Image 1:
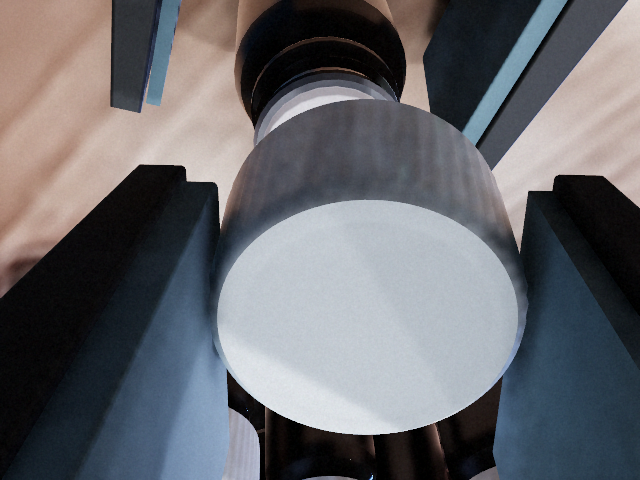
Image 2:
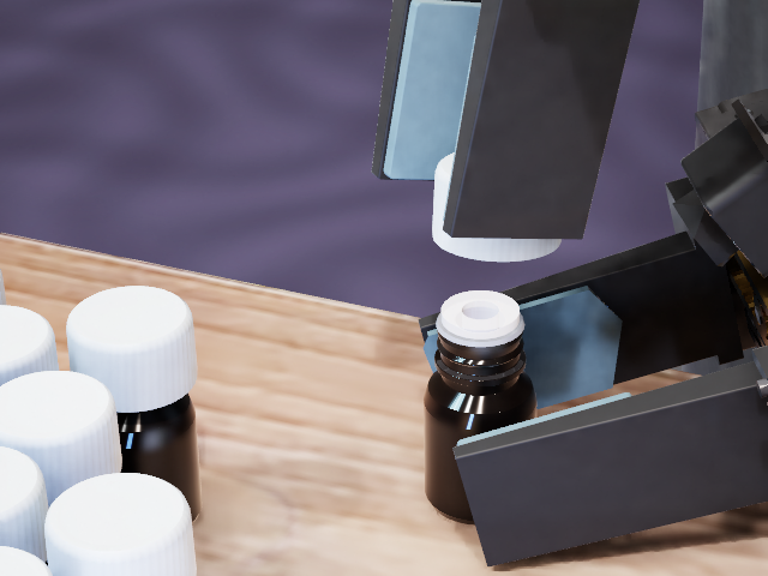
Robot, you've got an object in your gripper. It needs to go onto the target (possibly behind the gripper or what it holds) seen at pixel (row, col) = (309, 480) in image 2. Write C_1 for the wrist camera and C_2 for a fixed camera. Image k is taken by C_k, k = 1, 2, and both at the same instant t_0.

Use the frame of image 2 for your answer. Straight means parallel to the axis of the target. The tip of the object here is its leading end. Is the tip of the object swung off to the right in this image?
No.
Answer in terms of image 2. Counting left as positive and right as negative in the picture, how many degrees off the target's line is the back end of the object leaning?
-1.9°
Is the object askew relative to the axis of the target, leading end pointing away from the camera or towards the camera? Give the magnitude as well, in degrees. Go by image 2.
Towards, 7.1°
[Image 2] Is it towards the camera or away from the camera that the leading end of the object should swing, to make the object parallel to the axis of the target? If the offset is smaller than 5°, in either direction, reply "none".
Away
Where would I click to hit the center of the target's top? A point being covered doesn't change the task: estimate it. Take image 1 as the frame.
(332, 159)
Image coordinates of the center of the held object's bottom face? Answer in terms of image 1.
(363, 226)
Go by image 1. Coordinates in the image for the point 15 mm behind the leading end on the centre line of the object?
(366, 321)
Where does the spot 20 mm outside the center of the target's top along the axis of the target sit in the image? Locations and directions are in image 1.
(347, 264)
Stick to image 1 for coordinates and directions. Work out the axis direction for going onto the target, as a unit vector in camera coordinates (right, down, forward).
[-0.06, -0.61, 0.79]
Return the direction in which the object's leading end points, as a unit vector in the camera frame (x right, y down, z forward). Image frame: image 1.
[0.03, -0.54, 0.84]
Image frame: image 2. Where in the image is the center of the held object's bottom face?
(496, 237)
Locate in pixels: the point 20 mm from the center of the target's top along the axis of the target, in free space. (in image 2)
(480, 227)
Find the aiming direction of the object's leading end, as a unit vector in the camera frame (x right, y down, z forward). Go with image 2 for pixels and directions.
[-0.02, 0.92, 0.39]
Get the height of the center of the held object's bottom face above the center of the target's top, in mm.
18 mm
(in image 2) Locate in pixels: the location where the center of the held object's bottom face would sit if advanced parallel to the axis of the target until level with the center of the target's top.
(496, 310)
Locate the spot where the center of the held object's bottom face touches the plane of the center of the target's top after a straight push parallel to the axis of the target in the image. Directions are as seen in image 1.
(347, 137)
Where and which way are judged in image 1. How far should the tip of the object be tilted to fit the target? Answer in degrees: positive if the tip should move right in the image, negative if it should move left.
-4.6°
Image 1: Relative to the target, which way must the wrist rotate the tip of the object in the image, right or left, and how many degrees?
Left, 4.6 degrees
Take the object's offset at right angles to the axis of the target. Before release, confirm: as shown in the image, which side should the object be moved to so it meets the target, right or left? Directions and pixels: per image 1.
Left
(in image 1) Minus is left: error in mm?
2 mm
